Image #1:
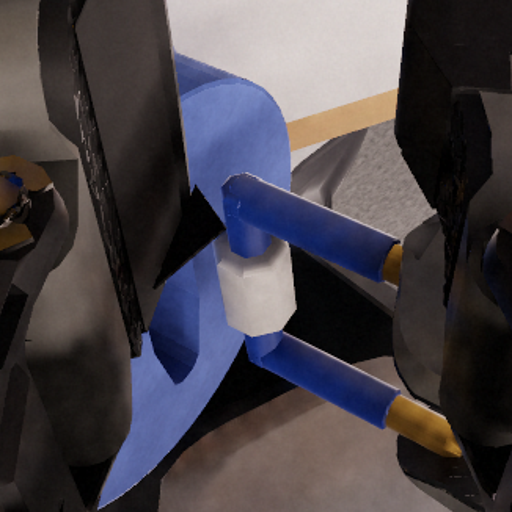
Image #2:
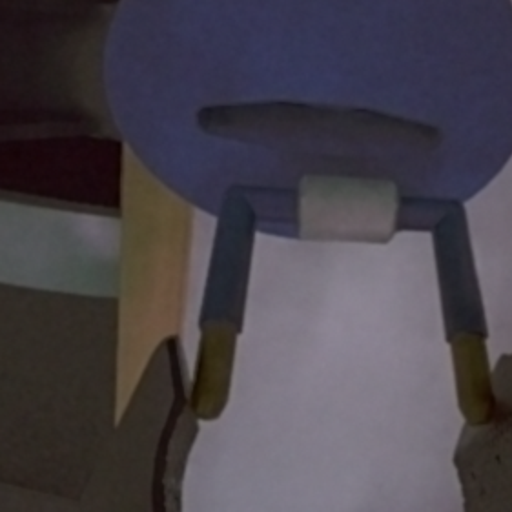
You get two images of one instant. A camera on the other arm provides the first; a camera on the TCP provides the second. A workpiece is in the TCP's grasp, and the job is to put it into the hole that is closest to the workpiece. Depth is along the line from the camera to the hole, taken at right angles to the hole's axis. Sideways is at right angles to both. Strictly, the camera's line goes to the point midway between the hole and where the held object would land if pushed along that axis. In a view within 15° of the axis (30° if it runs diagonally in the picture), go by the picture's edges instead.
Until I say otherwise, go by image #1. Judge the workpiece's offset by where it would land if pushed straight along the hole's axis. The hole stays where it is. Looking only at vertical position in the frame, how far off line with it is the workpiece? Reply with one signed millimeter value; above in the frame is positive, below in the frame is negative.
+14.0 mm
